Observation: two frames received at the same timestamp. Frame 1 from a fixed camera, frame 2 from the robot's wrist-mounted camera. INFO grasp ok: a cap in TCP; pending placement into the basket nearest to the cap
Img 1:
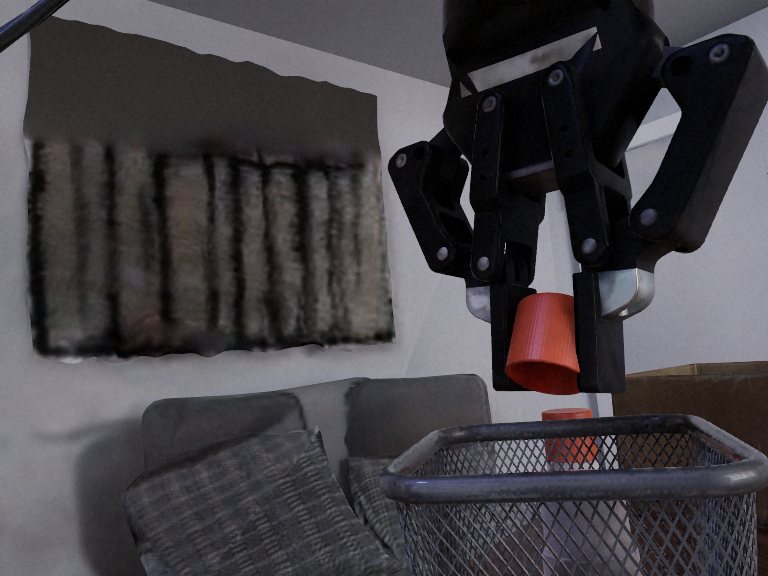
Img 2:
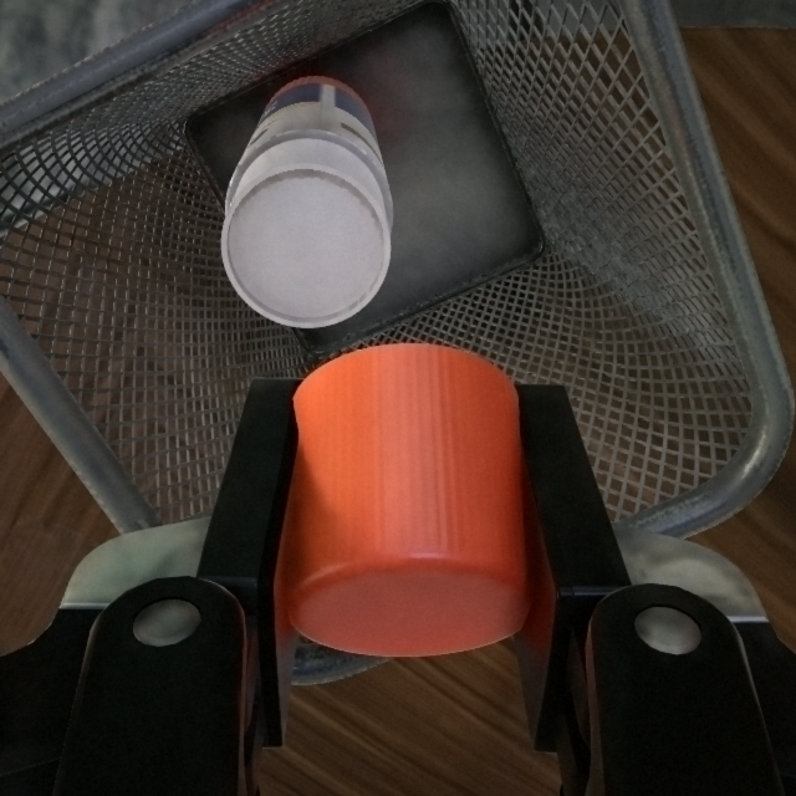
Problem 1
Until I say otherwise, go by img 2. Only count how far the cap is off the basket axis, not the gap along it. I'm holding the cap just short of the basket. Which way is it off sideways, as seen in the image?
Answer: Right.

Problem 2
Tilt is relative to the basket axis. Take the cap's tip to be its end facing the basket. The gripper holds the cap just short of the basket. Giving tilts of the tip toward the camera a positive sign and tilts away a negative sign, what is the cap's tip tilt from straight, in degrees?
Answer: +30°

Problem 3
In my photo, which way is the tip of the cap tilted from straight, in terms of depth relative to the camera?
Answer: Toward the camera

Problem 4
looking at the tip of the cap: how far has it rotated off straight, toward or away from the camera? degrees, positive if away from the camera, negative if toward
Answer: -30°

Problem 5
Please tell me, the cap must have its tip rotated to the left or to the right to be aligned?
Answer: To the left.

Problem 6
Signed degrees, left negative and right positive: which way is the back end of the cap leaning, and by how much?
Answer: -3°
